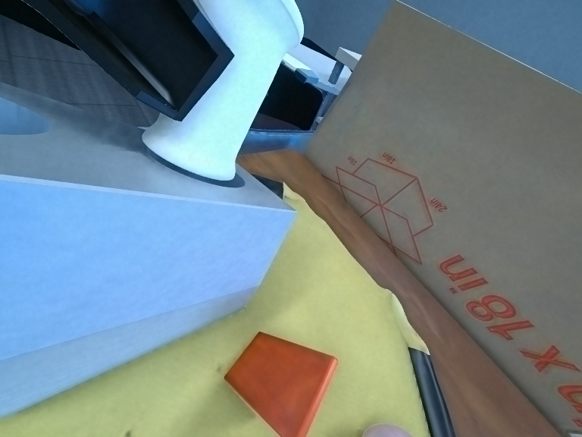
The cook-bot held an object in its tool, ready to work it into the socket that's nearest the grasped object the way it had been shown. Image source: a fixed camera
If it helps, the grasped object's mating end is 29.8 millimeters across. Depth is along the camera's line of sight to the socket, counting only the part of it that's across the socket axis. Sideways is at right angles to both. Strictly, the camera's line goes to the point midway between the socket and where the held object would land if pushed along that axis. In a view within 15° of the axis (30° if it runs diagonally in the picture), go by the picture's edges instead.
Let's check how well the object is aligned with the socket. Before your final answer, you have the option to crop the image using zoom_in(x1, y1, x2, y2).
zoom_in(50, 0, 330, 280)
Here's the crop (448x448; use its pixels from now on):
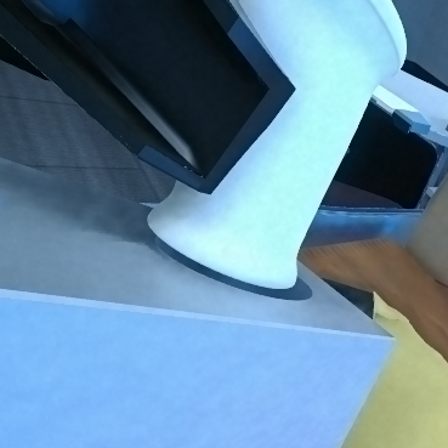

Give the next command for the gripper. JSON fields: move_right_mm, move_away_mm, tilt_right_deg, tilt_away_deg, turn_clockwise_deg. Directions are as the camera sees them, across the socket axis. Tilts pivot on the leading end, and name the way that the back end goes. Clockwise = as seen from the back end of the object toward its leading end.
{"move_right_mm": 3.3, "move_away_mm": 1.7, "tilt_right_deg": -4, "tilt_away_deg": 3, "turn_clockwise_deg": 0}

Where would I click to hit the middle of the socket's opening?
(243, 266)

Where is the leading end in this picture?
(230, 252)

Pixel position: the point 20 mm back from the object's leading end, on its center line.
(265, 163)

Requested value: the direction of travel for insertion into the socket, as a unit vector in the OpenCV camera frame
[-0.44, 0.84, 0.31]

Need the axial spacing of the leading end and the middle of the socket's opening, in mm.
2.4 mm

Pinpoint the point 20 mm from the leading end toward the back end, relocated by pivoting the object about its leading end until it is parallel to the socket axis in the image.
(257, 158)

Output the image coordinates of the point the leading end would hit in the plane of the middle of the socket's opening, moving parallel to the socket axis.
(227, 262)
